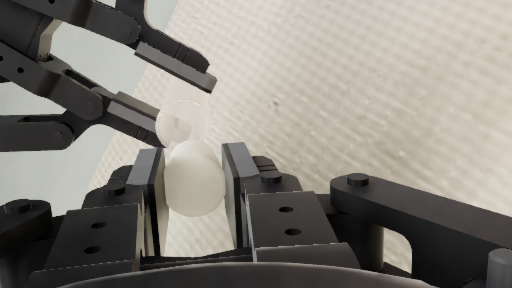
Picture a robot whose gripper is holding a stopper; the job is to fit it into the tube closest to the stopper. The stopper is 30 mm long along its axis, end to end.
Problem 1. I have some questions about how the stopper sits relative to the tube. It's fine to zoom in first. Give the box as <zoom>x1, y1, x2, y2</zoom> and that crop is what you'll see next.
<zoom>120, 70, 280, 230</zoom>
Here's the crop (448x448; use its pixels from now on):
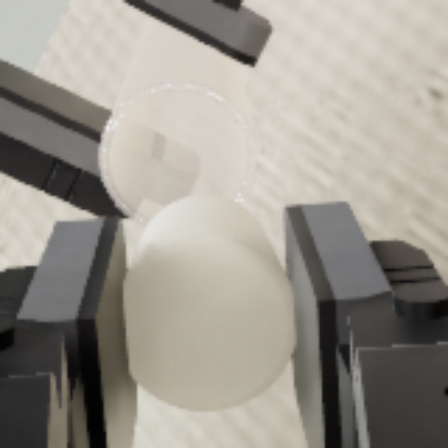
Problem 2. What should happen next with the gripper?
Shift the stopper 3.1 mm to the left and 10.2 mm toward the top of the picture. Then slide it straight in.
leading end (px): (204, 257)
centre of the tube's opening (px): (178, 159)
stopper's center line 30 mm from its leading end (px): (207, 327)
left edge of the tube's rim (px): (109, 161)
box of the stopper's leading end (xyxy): [137, 192, 271, 321]
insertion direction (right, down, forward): [-0.11, -0.23, 0.97]
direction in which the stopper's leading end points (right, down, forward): [-0.12, -0.21, 0.97]
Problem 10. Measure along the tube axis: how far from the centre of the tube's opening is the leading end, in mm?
Unclear from nearly end-on: roughly 0 to 17 mm. A look from the side would help.
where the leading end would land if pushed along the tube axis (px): (205, 235)
